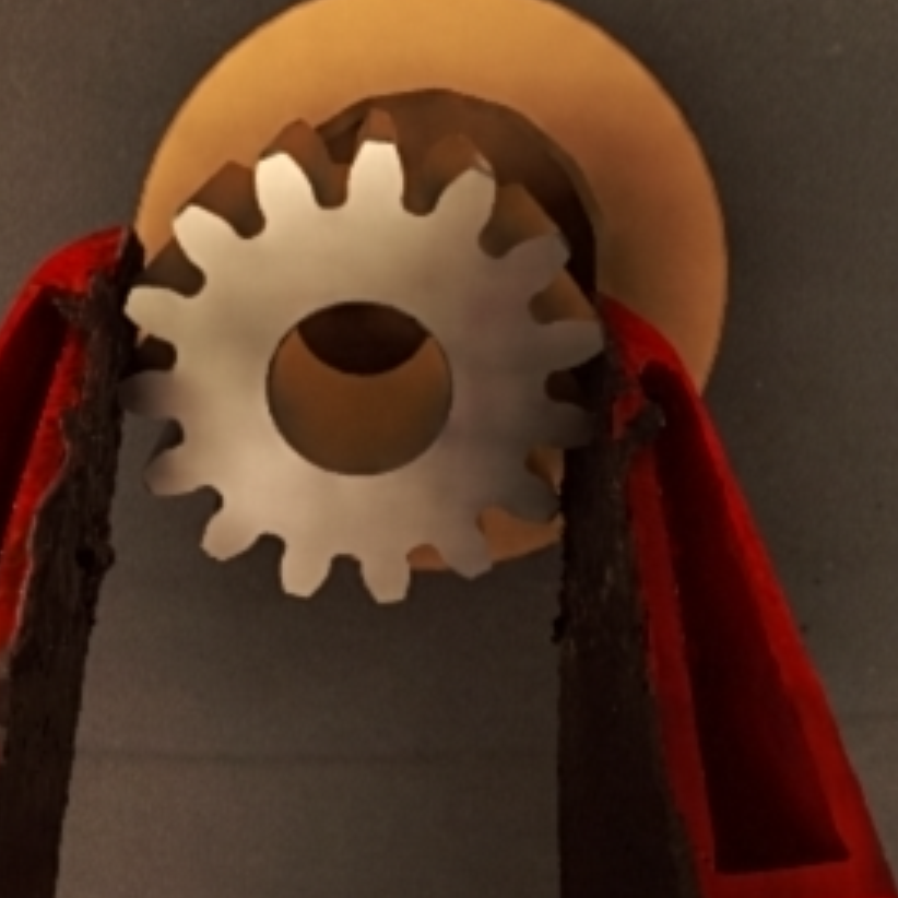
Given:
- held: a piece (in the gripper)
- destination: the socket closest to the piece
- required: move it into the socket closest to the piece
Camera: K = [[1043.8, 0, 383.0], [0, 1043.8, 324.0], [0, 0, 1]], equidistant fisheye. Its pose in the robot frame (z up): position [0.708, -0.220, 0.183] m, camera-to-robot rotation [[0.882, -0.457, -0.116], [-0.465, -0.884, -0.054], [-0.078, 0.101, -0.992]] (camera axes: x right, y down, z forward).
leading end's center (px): (363, 308)
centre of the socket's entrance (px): (426, 276)
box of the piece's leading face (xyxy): [167, 109, 558, 486]
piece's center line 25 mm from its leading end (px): (359, 389)
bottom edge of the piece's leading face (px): (364, 488)
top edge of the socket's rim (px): (426, 87)
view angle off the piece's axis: 15.8 degrees
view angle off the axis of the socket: 3.8 degrees
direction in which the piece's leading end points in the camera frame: [0.00, -0.29, 0.96]
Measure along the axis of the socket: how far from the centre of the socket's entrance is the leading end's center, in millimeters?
Hard to tell when looking along the axis: roughly 0 to 13 mm. A look from the side would help.
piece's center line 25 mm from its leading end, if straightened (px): (334, 334)
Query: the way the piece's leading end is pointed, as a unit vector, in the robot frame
[0.02, 0.20, -0.98]
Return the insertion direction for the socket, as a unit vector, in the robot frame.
[0.00, 0.00, -1.00]
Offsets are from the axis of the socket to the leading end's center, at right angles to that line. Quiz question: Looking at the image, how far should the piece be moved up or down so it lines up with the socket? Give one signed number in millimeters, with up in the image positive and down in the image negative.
+3 mm
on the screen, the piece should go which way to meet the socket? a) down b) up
b
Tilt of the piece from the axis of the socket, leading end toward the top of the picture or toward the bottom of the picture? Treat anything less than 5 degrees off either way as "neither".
up
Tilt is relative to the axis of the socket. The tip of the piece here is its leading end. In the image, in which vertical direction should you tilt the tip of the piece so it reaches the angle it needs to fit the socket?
Down
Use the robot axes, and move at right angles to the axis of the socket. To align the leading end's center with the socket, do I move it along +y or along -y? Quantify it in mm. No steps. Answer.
0 mm
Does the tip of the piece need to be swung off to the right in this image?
Yes.
